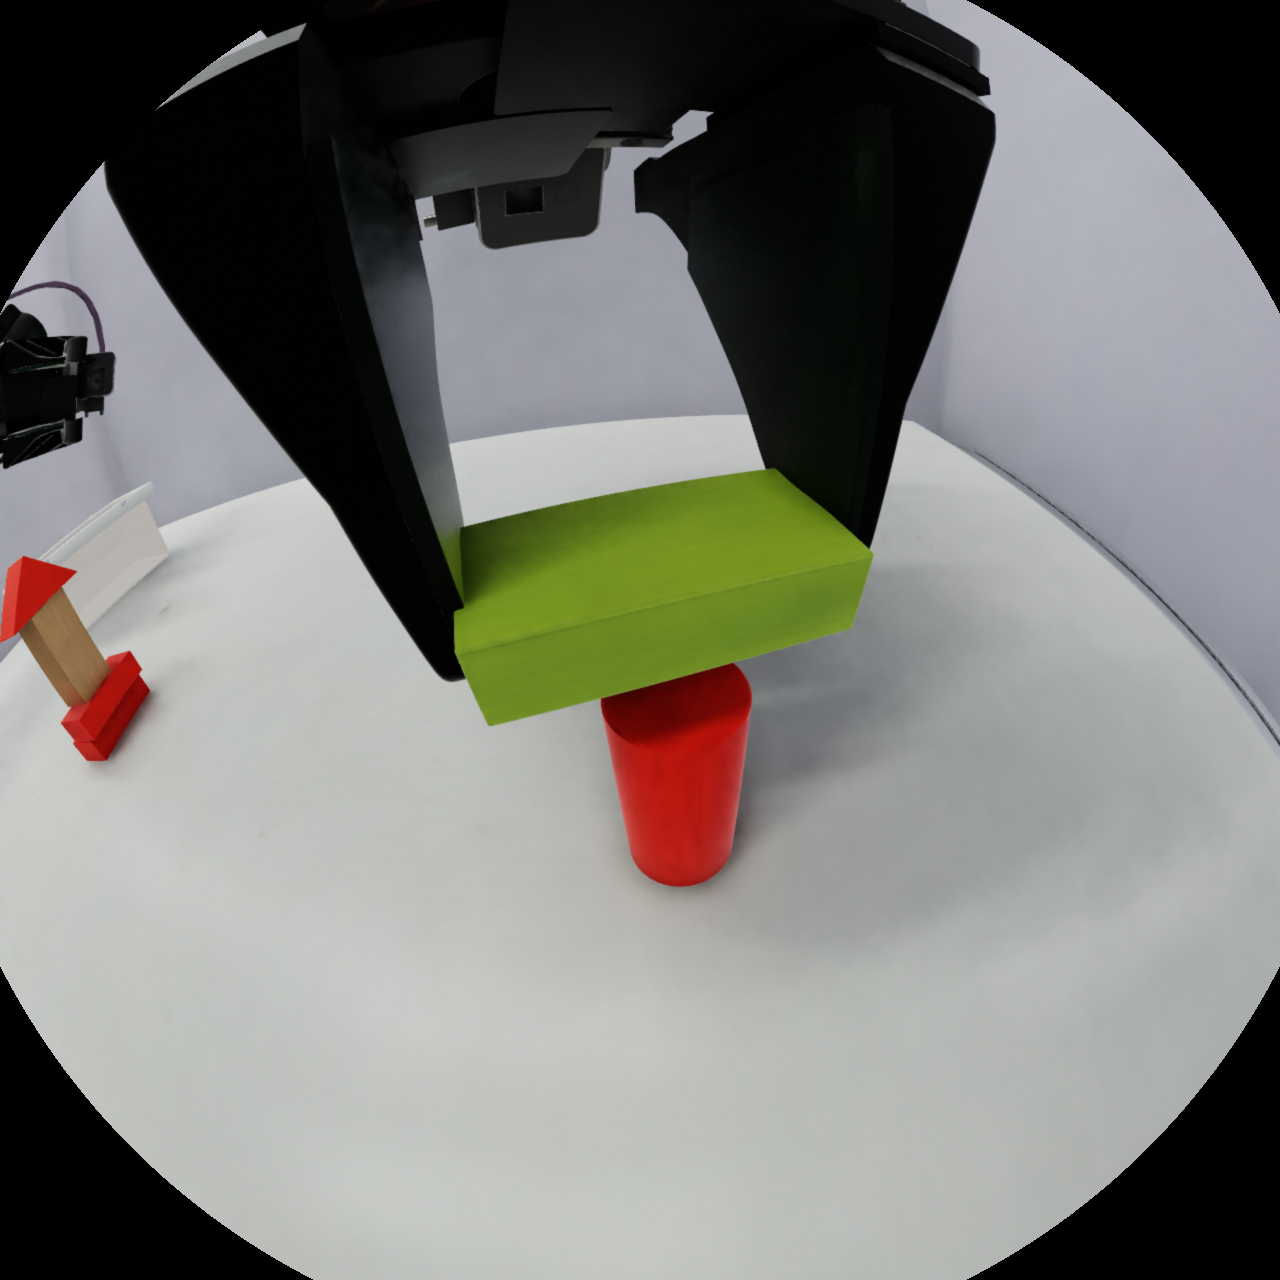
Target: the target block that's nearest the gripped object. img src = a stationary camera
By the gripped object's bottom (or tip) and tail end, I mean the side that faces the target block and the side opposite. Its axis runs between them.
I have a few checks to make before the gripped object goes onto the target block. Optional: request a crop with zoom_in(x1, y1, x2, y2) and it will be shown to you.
zoom_in(410, 440, 970, 1000)
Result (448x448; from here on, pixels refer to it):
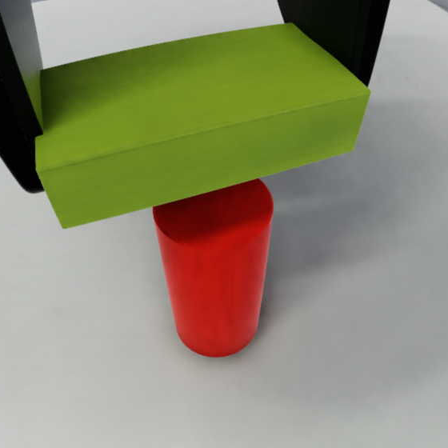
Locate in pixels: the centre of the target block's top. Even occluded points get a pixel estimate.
[212, 201]
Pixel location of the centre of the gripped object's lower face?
[196, 137]
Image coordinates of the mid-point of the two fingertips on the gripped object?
[182, 100]
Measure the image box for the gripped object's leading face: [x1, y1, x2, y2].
[52, 75, 354, 231]
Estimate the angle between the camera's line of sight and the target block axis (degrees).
45.1 degrees
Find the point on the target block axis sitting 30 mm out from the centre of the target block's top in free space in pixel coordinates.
[206, 63]
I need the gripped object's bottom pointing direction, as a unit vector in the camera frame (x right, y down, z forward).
[0.05, 0.71, 0.70]
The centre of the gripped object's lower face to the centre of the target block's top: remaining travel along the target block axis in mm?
15.8 mm
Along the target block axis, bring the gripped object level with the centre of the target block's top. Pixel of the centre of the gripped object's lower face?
[200, 201]
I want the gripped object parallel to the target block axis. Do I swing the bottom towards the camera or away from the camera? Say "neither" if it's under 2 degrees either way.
towards
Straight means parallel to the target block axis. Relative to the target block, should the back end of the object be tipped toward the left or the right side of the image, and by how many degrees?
Toward the left side, 1.8 degrees
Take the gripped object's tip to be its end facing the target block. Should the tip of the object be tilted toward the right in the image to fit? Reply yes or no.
yes
